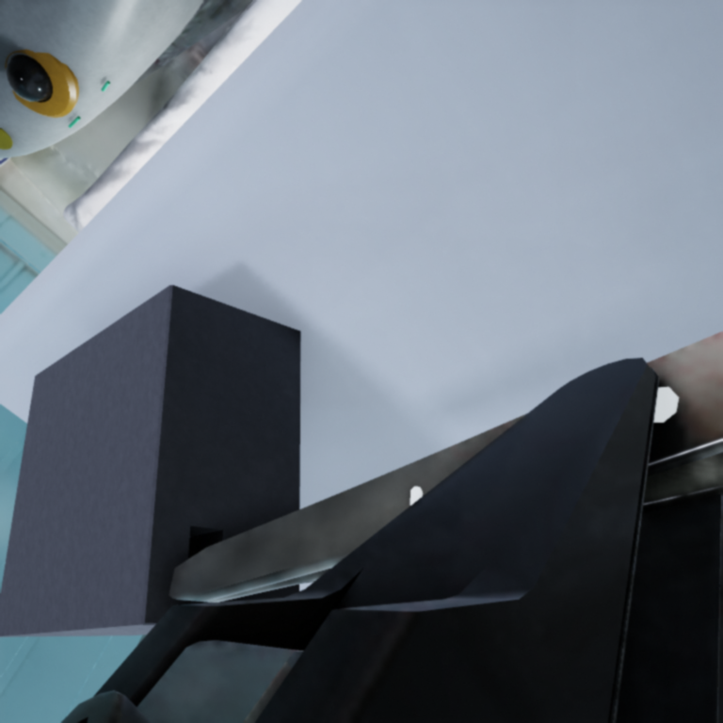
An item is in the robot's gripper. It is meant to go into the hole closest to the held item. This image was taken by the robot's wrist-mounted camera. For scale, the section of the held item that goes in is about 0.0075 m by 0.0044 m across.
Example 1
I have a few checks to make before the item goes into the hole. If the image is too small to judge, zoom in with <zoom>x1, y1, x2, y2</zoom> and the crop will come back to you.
<zoom>70, 453, 340, 723</zoom>
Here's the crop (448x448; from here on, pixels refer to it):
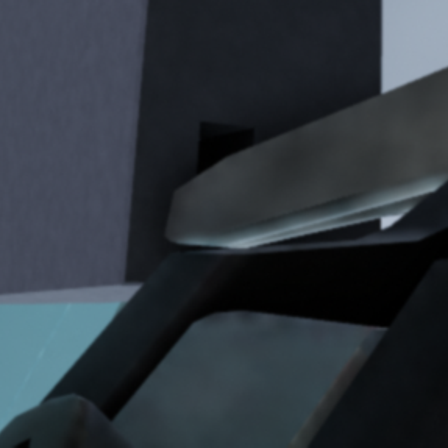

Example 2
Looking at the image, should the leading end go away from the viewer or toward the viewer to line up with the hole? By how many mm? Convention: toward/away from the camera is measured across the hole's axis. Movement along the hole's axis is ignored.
Away, 5.4 mm

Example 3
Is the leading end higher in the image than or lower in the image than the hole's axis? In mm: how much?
Lower, 2.8 mm

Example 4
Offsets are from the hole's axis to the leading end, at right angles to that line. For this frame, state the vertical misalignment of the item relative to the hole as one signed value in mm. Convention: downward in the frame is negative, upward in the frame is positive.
-2.8 mm

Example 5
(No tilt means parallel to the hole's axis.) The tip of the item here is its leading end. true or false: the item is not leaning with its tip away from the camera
true

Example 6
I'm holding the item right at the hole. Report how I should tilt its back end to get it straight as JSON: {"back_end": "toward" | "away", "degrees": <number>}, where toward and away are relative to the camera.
{"back_end": "toward", "degrees": 5}

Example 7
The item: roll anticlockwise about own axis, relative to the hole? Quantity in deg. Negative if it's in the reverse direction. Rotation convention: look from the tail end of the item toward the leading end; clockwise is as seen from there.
-14

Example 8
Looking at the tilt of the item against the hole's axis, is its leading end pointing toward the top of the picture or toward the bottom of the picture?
Down

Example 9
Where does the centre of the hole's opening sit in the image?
(224, 176)

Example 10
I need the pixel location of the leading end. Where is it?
(182, 219)

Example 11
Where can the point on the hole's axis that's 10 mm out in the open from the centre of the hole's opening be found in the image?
(297, 162)

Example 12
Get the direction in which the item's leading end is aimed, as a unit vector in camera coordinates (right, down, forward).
[-0.74, 0.36, 0.56]

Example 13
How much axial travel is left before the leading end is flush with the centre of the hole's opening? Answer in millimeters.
1.7 mm

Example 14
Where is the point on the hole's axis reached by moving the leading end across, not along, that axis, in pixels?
(236, 173)

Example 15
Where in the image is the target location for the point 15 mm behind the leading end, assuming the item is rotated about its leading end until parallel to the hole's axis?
(297, 202)

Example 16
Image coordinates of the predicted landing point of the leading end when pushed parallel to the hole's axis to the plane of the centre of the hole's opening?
(170, 221)
